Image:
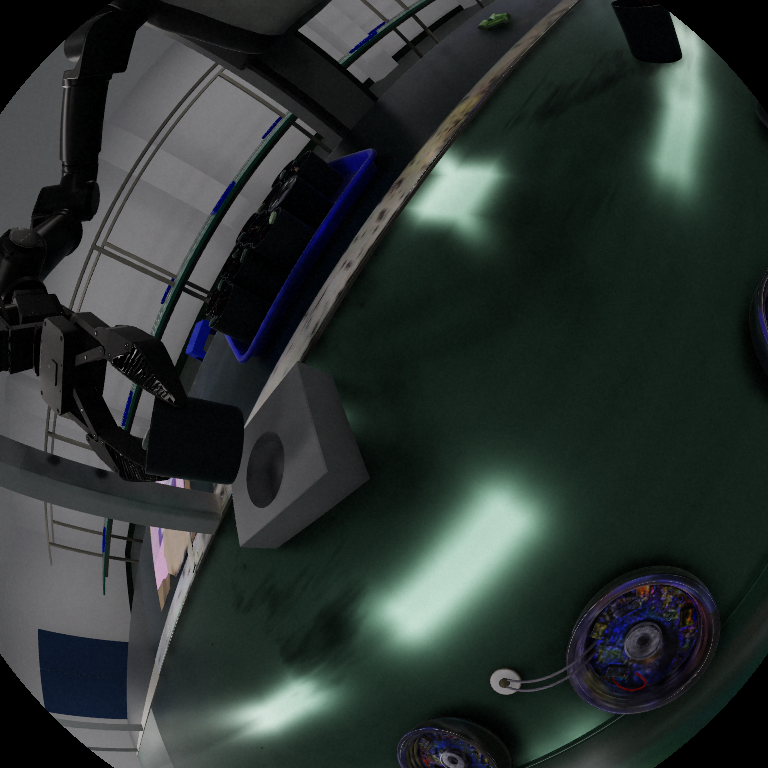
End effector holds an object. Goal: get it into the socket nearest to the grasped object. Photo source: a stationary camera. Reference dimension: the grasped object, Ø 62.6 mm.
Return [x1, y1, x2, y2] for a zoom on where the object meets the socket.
[90, 350, 350, 610]
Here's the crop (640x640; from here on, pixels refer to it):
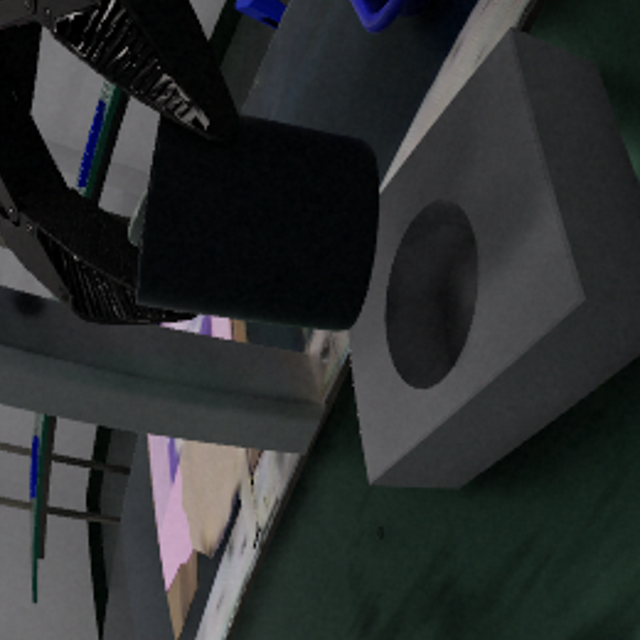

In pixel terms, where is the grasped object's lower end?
[353, 235]

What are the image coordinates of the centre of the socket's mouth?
[427, 293]

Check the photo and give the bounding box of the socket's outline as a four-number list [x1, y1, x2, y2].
[385, 199, 478, 389]

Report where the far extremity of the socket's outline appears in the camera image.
[388, 282]

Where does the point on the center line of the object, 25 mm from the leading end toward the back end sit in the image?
[280, 224]

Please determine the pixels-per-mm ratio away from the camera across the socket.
1.4

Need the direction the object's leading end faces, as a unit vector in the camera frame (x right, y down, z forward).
[0.75, 0.21, 0.62]

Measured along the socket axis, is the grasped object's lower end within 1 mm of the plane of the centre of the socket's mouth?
no

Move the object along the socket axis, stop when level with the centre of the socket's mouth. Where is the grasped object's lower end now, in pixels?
[422, 252]

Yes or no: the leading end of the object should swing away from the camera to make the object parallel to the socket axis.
yes

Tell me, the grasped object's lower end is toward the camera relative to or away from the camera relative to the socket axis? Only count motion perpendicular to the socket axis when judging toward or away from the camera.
away

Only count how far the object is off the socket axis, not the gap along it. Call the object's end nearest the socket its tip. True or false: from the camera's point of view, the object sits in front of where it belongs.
False

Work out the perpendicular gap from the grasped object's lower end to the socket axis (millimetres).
16 mm
